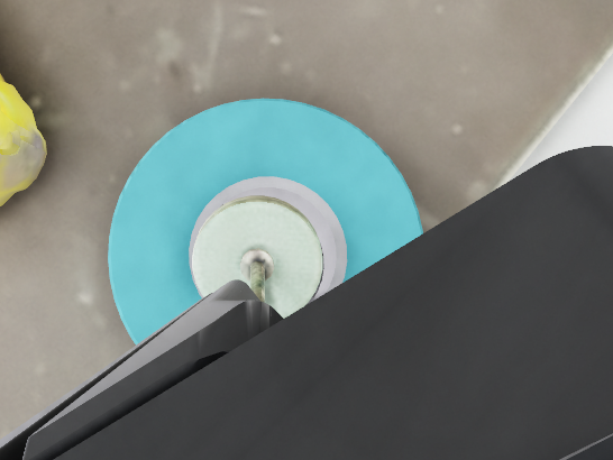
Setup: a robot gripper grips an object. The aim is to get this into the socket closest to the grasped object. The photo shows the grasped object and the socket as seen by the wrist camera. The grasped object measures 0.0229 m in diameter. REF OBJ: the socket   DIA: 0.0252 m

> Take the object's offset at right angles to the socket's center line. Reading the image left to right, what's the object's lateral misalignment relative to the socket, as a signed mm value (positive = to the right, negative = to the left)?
-2.2 mm
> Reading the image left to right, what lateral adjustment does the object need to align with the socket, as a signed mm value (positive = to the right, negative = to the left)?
+2.2 mm
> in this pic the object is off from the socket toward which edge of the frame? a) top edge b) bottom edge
b
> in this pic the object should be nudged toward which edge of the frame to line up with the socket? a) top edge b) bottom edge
a
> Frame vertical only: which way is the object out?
Toward the bottom
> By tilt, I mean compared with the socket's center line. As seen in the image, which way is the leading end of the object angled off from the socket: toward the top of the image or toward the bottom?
top
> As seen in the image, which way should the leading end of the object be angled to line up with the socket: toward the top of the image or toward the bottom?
bottom
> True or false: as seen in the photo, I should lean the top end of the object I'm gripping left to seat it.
False
